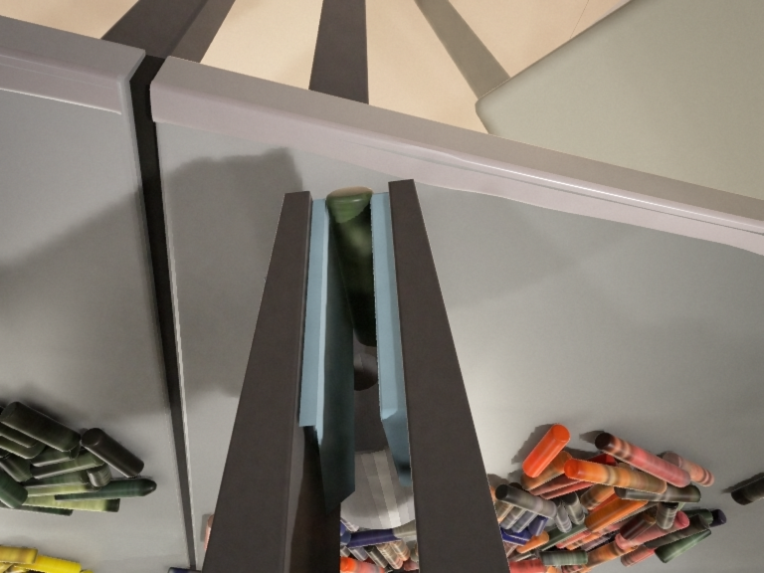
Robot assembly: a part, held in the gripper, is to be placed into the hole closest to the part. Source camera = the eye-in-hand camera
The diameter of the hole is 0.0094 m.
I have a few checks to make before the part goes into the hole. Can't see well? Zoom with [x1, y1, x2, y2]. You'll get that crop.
[280, 200, 560, 480]
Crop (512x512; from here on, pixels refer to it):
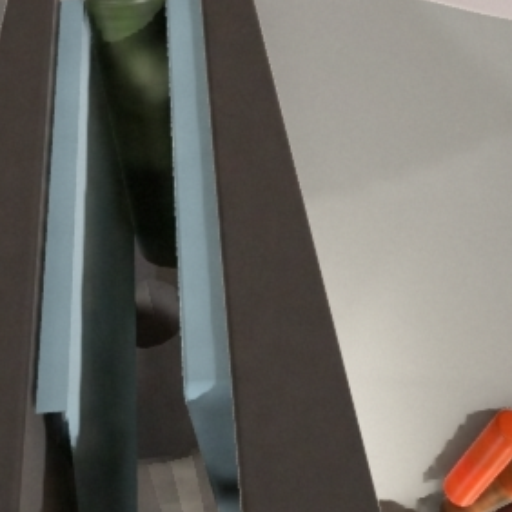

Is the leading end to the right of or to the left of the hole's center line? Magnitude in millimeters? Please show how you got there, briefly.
Leading end at [176, 252], hole at [146, 313]
Gap along the axis ≈ 7.9 mm
Pushed straight in, it lands at [183, 292]
Its miss has a component of 40.4 px to the right
Scale that way ≈ 8.47 px/mm
Offset = 40.4 / 8.47 = 4.8 mm
Final answer: right, 4.8 mm

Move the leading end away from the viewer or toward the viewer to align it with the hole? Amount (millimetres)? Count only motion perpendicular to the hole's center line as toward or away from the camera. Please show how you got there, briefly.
Leading end at [176, 252], hole at [146, 313]
Gap along the axis ≈ 7.9 mm
Pushed straight in, it lands at [183, 292]
Its miss has a component of 12.0 px away from the viewer
Scale that way ≈ 7.03 px/mm
Offset = 12.0 / 7.03 = 1.7 mm
Final answer: toward, 1.7 mm

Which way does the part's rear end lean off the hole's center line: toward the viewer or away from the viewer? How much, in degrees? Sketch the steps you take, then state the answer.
If it were straight, the part would be seen about 38° from end-on
It's seen about 46° from end-on
Its rear end leans 46 - 38 = 8° away from the viewer, so its leading end points toward the viewer
Final answer: away, 8°
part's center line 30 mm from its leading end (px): [134, 20]
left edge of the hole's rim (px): [106, 321]
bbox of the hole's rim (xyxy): [106, 279, 186, 348]
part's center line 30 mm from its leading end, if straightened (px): [139, 45]
